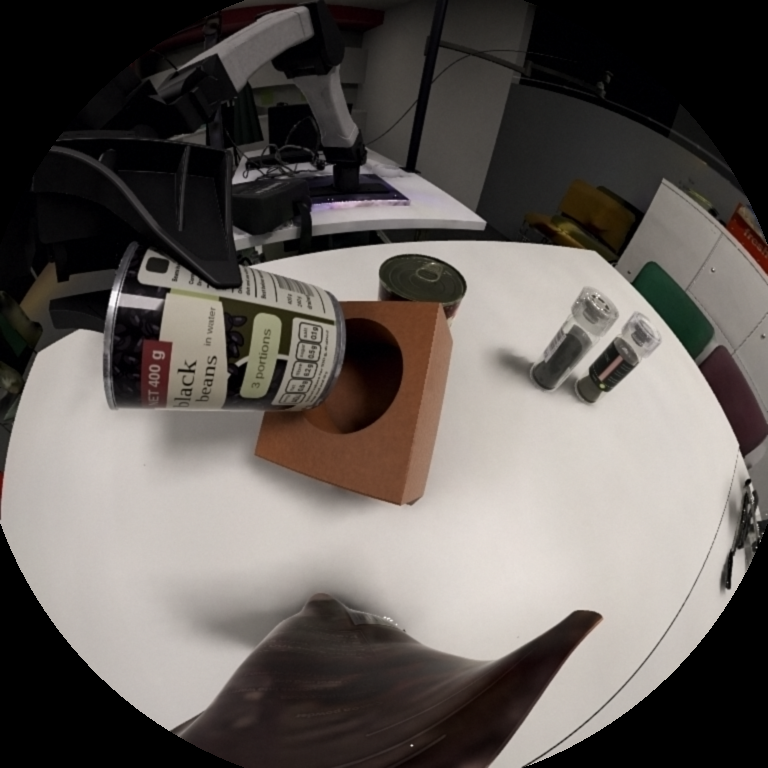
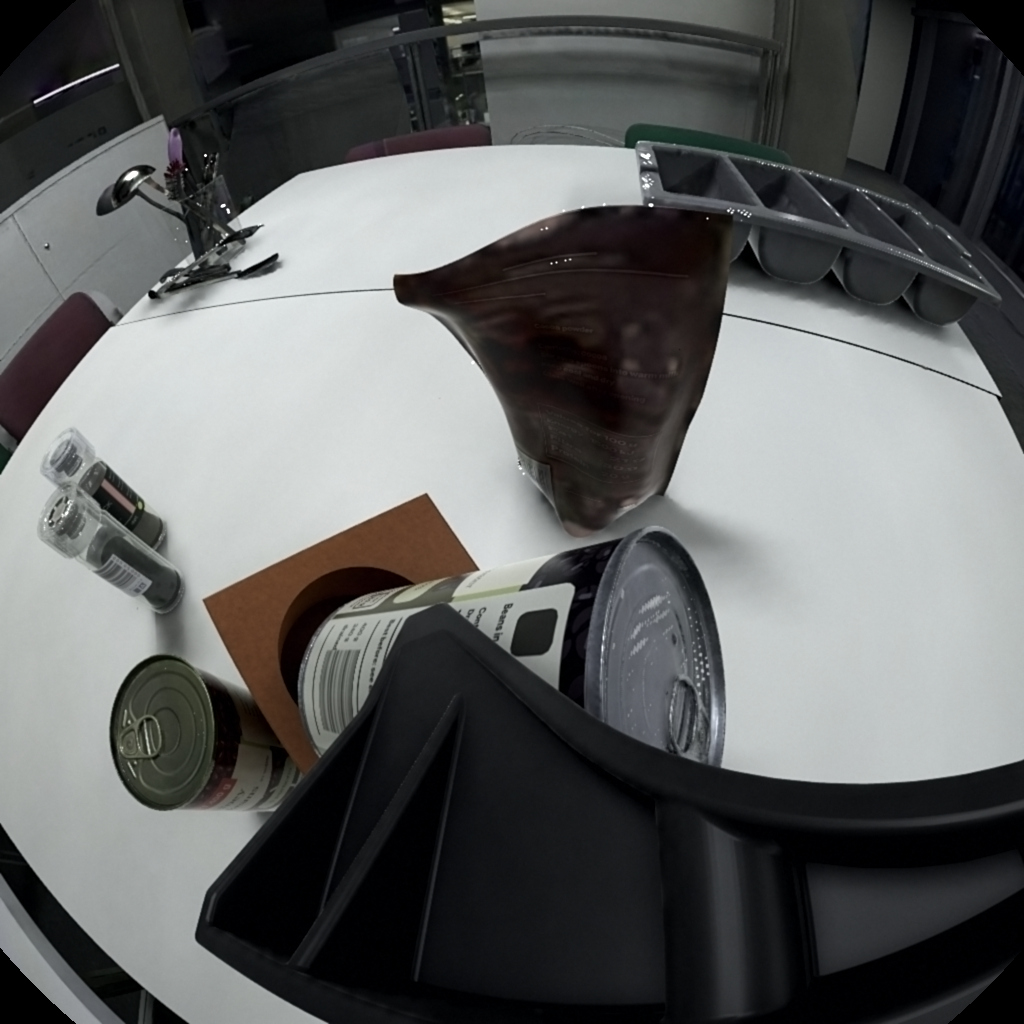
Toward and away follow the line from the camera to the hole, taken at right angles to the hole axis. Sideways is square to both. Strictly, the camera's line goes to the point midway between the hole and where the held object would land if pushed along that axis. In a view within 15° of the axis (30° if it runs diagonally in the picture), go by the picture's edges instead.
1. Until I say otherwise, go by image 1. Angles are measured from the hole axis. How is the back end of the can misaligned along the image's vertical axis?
Tilted down
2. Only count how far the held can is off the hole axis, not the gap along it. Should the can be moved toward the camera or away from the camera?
toward the camera
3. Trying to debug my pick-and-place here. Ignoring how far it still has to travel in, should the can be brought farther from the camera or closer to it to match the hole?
Closer
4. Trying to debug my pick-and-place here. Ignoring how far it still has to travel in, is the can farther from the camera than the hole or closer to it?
Farther
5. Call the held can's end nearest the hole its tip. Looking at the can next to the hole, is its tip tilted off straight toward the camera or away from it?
Its tip is tilted off toward the camera.
